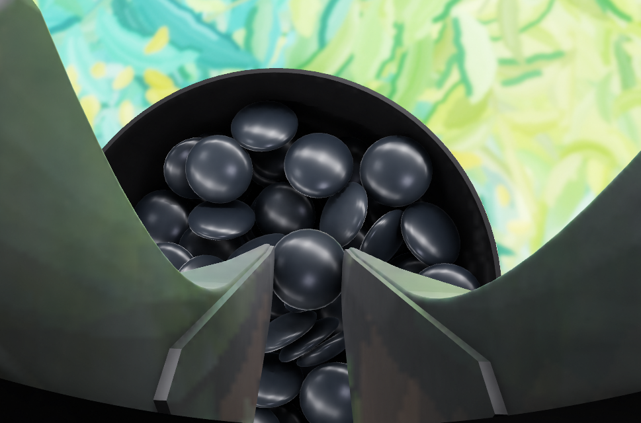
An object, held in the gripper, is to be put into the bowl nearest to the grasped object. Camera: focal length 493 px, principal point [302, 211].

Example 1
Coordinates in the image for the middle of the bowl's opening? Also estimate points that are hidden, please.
[265, 283]
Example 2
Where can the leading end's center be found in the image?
[307, 269]
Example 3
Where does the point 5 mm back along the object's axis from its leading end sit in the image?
[309, 269]
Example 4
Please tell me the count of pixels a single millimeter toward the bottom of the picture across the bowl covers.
3.6
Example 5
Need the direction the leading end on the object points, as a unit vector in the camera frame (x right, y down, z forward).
[-0.06, 0.11, 0.99]
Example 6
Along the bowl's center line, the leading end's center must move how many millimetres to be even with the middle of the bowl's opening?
Unclear from nearly end-on: roughly 0 to 15 mm. A look from the side would settle it.
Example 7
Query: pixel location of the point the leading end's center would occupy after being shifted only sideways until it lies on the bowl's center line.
[263, 283]
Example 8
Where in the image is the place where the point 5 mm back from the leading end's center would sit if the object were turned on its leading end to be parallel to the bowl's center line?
[306, 268]
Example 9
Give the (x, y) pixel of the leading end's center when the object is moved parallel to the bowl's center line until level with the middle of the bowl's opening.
[308, 269]
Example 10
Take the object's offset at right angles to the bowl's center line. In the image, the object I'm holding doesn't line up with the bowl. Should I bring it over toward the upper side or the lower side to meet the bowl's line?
lower
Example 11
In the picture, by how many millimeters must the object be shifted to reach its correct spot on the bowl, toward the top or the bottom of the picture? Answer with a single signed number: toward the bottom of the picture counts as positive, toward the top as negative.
+3.8 mm
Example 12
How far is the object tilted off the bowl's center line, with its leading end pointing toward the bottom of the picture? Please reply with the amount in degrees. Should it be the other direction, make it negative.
-3
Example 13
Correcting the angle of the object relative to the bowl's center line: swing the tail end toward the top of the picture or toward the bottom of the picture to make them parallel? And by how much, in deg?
3° up
